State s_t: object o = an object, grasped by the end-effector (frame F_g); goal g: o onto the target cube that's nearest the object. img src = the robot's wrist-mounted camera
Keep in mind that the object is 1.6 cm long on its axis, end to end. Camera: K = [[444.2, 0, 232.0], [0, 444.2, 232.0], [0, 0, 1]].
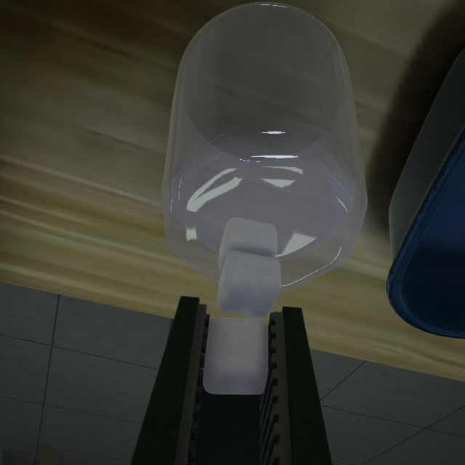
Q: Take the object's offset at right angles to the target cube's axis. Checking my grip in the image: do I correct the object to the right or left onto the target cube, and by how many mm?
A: Right, 2.6 mm

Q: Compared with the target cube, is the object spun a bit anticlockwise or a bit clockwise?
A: anticlockwise

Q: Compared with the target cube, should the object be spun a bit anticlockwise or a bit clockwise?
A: clockwise

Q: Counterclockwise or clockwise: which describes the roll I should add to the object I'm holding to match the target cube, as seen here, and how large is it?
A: Clockwise, 17°.

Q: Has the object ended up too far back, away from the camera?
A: No
